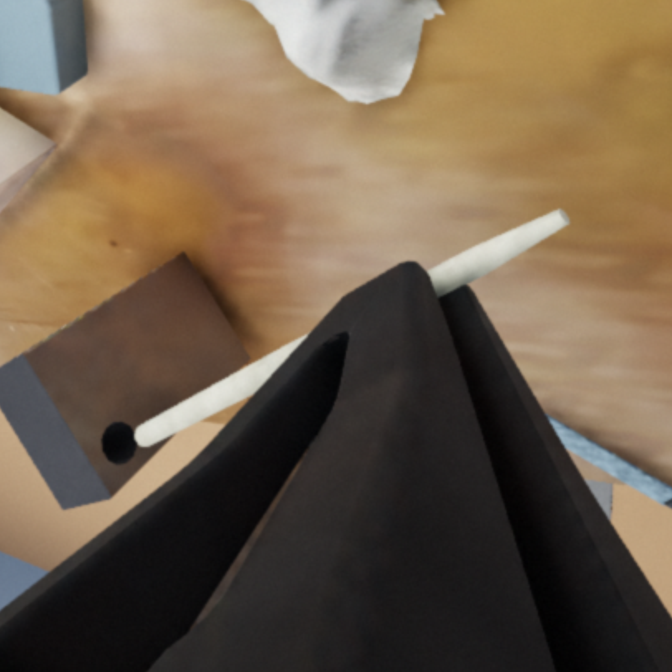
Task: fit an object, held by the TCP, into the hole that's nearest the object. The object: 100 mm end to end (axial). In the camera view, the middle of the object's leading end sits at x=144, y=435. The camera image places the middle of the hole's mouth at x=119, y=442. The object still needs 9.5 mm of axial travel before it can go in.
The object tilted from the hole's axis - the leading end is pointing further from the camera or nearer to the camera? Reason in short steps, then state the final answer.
Leading end at x=144, y=435
50 mm back along its center line: x=291, y=358
If it were straight, that would be at x=310, y=380
The difference has a component of 10.8 px nearer to the camera
At about 3.87 px/mm, that's 10.8 / 3.87 = 2.8 mm
Its back end leans asin(2.8 / 50) = 3° that way, so its leading end points further from the camera
=> Further

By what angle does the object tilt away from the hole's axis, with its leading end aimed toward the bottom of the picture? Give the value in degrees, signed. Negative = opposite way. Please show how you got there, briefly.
Leading end at x=144, y=435
50 mm back along its center line: x=291, y=358
If it were straight, that would be at x=310, y=380
The difference has a component of 26.7 px toward the top of the picture
At about 6.19 px/mm, that's 26.7 / 6.19 = 4.3 mm
Its back end leans asin(4.3 / 50) = 5° that way, so its leading end points toward the bottom of the picture
=> 5
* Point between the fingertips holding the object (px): x=405, y=291
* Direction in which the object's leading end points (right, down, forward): [-0.61, 0.50, 0.62]
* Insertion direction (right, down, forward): [-0.67, 0.42, 0.61]
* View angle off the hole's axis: 33 degrees
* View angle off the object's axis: 32 degrees
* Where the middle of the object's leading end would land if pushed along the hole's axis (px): x=120, y=443
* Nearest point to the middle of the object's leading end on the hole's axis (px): x=143, y=434
